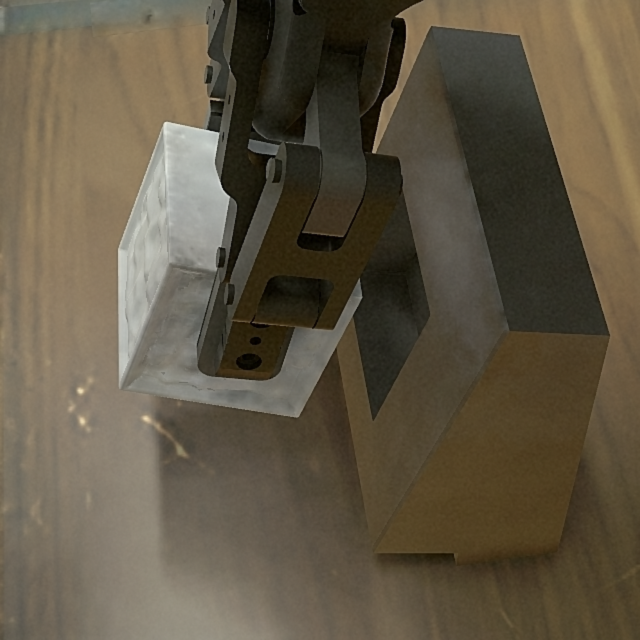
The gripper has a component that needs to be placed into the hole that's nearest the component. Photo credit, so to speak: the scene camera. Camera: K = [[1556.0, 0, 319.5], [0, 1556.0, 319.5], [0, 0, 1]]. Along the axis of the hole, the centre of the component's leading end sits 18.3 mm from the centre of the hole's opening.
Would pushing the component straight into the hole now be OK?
No. Tilt the component's rear end 7° toward the bottom of the picture, pivoting on its leading end. Roll it 6° clockwise, as seen from its rear end. Then slide it straight in.
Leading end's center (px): [321, 288]
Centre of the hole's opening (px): [384, 290]
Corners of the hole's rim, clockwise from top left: [395, 156], [430, 315], [372, 422], [344, 270]
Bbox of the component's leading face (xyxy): [284, 157, 366, 419]
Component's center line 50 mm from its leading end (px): [148, 255]
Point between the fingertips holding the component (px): [231, 277]
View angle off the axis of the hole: 71°
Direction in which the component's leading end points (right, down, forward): [0.93, 0.17, 0.32]
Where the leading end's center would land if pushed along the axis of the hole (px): [383, 291]
